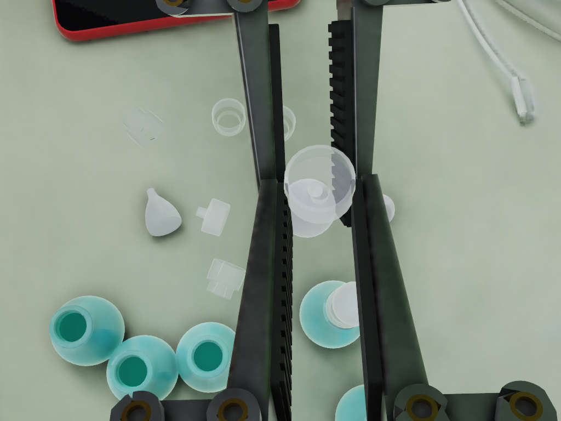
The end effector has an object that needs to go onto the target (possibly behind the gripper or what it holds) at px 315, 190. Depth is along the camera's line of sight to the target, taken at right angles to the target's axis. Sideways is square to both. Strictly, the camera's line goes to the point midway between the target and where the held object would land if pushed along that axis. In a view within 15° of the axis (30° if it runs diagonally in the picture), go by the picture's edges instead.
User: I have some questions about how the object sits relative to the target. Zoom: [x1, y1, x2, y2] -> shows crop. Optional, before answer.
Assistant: [280, 150, 380, 250]
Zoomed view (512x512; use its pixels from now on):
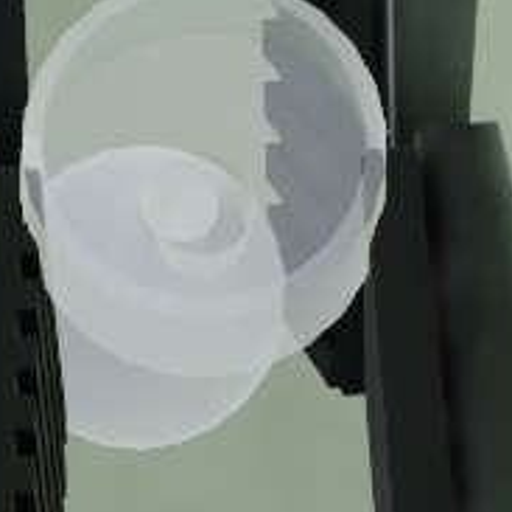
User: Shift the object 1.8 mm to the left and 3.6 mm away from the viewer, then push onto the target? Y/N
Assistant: No. Tilt the object's top 7 degrees to the right, pivoting on its lower end. Then make that move, and slide it straight on.
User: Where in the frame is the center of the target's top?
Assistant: (180, 205)
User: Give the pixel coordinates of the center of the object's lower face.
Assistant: (201, 234)
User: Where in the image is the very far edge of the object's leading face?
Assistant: (220, 193)
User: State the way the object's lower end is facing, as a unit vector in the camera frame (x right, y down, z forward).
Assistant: [0.05, 0.26, 0.96]
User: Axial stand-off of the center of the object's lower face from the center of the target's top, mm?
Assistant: 8.2 mm
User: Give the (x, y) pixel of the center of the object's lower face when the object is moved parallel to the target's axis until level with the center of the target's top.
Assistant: (183, 270)
